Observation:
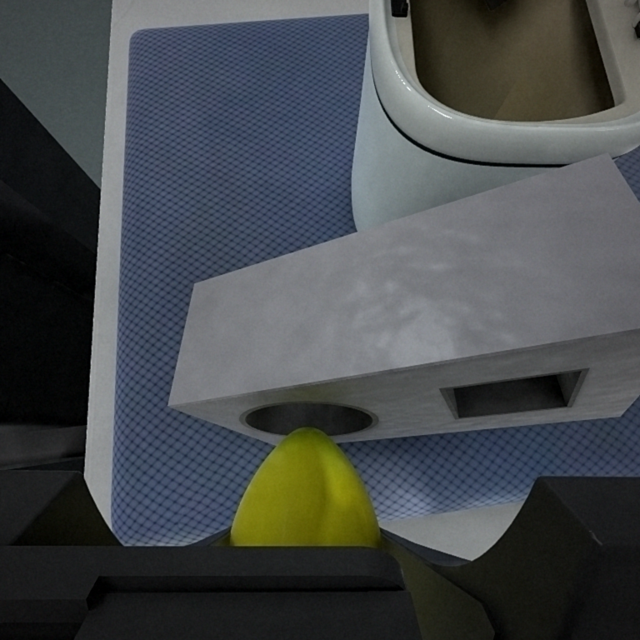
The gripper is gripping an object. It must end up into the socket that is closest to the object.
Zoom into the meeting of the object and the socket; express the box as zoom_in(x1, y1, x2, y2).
zoom_in(180, 360, 460, 640)
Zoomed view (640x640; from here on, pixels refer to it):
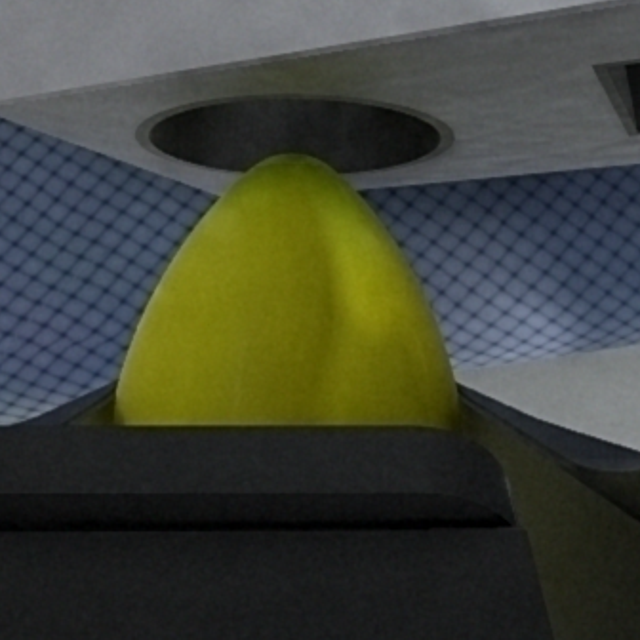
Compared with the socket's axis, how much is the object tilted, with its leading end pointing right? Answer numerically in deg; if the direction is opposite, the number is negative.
0
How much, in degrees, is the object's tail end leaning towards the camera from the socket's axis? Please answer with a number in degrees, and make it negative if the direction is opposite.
-9
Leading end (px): (293, 153)
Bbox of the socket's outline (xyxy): [149, 99, 441, 175]
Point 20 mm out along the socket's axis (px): (293, 260)
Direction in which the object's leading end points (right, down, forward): [0.02, -0.93, 0.37]
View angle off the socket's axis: 76°
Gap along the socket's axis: 2.8 mm
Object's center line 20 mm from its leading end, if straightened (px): (290, 276)
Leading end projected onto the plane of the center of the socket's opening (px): (293, 137)
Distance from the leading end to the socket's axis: 3.6 mm
